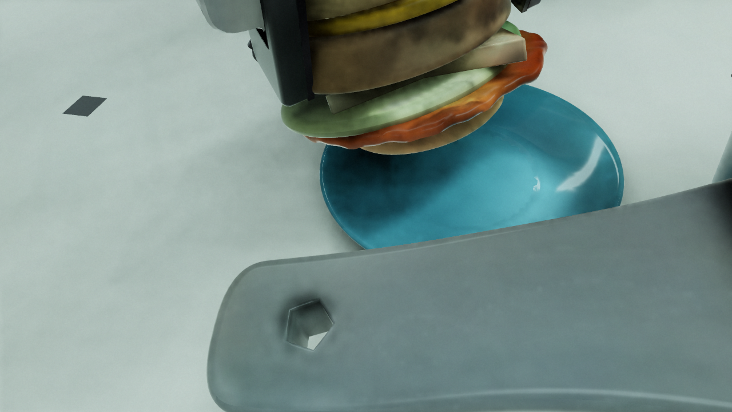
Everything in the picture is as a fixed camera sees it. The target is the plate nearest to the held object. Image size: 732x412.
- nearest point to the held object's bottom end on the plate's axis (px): (464, 123)
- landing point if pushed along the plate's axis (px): (425, 149)
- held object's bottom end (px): (425, 116)
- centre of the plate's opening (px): (462, 157)
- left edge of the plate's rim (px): (327, 155)

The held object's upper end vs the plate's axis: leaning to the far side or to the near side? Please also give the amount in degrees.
11 degrees to the far side

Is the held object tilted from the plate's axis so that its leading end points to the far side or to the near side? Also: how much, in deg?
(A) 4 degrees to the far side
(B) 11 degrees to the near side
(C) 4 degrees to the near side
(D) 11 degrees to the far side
B
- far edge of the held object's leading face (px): (431, 85)

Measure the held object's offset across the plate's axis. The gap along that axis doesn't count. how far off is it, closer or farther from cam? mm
farther, 3.7 mm
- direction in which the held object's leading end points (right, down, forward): [0.29, 0.79, 0.54]
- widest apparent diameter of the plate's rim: 285 px
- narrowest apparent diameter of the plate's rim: 187 px

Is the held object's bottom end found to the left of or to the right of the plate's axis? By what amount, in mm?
12.8 mm left
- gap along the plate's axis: 14.3 mm
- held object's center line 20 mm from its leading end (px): (410, 58)
